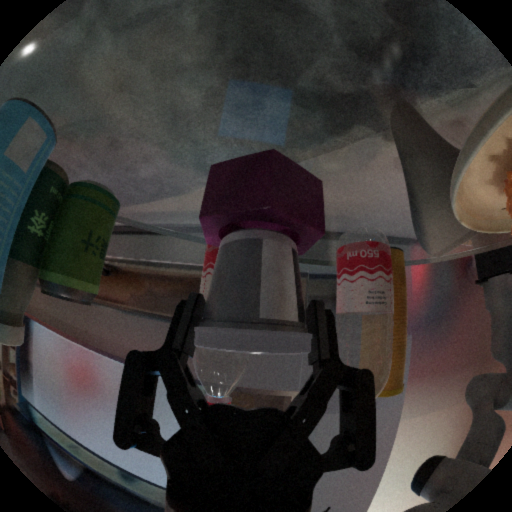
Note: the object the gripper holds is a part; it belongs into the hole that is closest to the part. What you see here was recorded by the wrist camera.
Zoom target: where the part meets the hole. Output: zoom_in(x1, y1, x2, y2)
zoom_in(140, 150, 360, 370)
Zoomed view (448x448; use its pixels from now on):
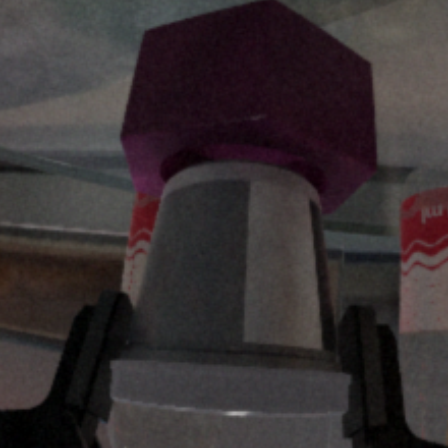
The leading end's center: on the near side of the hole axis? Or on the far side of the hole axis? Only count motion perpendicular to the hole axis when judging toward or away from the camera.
near side
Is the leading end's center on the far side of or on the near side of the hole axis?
near side
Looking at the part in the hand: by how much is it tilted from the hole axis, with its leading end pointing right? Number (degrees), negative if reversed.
-1
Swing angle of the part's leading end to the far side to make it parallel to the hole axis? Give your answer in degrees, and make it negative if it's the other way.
-6
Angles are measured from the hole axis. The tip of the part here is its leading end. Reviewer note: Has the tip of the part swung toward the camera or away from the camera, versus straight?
The tip has swung 6° away from the camera.
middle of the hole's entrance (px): (242, 182)
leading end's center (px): (241, 196)
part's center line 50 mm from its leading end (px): (232, 347)
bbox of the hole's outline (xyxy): [159, 144, 326, 208]
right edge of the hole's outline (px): (325, 189)
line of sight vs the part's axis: 65°
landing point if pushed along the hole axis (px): (243, 169)
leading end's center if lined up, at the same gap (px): (240, 207)
